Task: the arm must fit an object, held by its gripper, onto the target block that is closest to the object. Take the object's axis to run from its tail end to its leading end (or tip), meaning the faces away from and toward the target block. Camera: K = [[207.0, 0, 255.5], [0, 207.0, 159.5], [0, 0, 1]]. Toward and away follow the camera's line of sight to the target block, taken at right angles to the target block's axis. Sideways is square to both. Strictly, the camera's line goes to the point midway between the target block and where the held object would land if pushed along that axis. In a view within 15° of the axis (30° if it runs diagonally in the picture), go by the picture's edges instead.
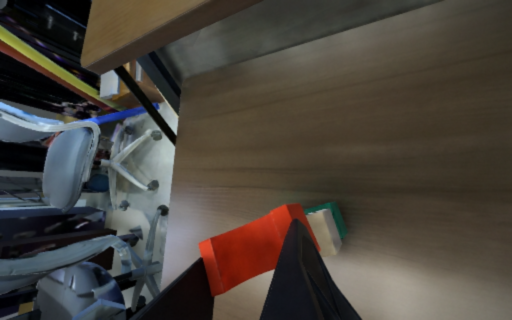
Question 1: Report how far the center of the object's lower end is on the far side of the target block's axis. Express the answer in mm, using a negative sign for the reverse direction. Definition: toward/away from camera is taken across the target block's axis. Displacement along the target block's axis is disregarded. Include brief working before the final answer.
Leading end at (267, 241), target block at (288, 241)
Gap along the axis ≈ 25.9 mm
Pushed straight on, it lands at (283, 235)
Its miss has a component of 2.2 px away from the camera
Scale that way ≈ 1.22 px/mm
Offset = 2.2 / 1.22 = 1.8 mm
Answer: 1.8
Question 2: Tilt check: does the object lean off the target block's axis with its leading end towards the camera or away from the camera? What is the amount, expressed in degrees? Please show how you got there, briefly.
If it were straight, the object would be seen about 29° from end-on
It's seen about 25° from end-on
Its tail end leans 29 - 25 = 4° towards the camera, so its leading end points away from the camera
Answer: Away, 4°
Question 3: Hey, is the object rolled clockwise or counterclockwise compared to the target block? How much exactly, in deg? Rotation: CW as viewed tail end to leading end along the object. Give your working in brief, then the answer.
Across its leading end, its midline runs from (259, 219) to (276, 265)
Matched to the target block, that would run from (262, 218) to (273, 266)
So it's rolled about 7° counterclockwise
Answer: Counterclockwise, 7°
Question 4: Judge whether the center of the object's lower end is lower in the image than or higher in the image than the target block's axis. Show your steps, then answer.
Leading end at (267, 241), target block at (288, 241)
Gap along the axis ≈ 25.9 mm
Pushed straight on, it lands at (283, 235)
Its miss has a component of 7.7 px up in the image
Scale that way ≈ 1.45 px/mm
Offset = 7.7 / 1.45 = 5.3 mm
Answer: Higher
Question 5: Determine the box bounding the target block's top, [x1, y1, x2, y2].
[249, 210, 337, 268]
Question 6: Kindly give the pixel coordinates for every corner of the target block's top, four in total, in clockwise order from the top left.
(249, 229), (322, 210), (337, 255), (258, 268)
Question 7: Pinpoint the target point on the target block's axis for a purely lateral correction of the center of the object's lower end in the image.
(273, 248)
